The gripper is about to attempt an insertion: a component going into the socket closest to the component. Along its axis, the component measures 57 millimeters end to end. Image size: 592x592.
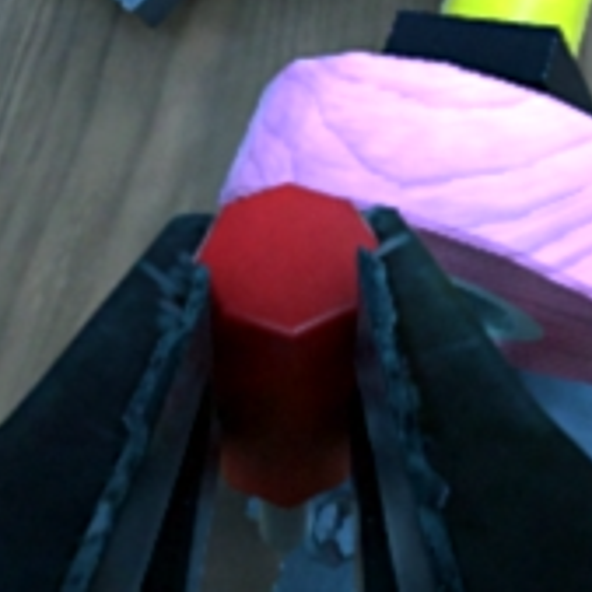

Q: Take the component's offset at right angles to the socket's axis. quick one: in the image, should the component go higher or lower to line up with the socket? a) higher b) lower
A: a
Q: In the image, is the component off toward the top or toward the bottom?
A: Bottom
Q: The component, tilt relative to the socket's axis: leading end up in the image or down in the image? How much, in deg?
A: Down, 22°
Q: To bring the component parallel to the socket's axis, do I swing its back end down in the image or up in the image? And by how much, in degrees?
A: Down, 22°
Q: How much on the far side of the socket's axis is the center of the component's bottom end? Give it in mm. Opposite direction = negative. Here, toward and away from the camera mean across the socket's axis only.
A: -1.2
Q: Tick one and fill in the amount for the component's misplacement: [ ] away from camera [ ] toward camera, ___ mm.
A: Toward camera, 1.2 mm
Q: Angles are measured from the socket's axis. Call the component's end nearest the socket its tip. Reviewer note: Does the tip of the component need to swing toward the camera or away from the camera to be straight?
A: The tip needs to swing 20° toward the camera.
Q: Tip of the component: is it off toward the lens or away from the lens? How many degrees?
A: Away from the lens, 20°
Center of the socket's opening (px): (333, 526)
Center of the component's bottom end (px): (283, 547)
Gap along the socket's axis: 13.9 mm
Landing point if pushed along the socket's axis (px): (331, 564)
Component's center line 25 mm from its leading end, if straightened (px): (174, 507)
